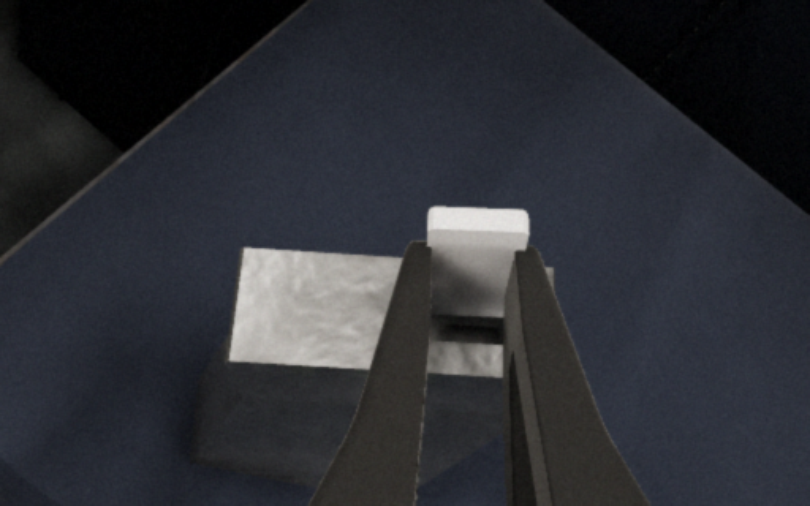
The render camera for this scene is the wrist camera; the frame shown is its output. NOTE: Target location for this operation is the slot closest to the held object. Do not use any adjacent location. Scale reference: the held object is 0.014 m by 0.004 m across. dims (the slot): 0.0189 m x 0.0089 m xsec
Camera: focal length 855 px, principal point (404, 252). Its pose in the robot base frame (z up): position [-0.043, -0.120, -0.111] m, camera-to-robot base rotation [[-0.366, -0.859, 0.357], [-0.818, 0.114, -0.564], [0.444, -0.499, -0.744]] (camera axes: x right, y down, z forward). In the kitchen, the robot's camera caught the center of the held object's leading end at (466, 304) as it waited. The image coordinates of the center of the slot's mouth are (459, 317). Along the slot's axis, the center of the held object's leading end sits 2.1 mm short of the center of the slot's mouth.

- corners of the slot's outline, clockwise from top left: (405, 289), (515, 296), (515, 345), (402, 338)
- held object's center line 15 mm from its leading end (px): (472, 262)
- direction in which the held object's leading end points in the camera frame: [0.00, 0.48, 0.88]
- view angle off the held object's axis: 26°
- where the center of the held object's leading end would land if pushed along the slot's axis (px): (465, 309)
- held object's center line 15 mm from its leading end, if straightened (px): (478, 270)
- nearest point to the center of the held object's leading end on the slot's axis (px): (461, 313)

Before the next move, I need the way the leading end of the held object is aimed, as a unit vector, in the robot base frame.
[-0.10, -0.44, -0.89]

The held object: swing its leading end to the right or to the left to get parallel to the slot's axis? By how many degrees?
5° left

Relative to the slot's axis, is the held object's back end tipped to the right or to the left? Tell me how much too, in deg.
5° left

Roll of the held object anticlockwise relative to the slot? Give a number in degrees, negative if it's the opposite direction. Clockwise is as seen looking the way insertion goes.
0

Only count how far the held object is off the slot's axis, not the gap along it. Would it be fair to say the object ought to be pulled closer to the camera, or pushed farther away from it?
pulled

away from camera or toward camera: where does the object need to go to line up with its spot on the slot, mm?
toward camera, 1.7 mm

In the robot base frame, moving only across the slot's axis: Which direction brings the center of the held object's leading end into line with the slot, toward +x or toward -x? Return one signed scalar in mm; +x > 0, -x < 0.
-1.0

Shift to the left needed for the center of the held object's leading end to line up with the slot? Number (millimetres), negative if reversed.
0.5

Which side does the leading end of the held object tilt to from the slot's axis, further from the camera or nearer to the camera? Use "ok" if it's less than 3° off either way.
nearer

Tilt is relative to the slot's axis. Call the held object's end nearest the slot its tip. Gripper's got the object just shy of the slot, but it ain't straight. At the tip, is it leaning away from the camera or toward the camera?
Toward

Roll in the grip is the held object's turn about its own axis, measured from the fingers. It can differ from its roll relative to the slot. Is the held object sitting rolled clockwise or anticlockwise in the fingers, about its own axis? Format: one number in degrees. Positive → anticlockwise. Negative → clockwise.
-1

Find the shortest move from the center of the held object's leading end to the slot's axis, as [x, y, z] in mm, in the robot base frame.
[-1.0, 1.3, -0.6]
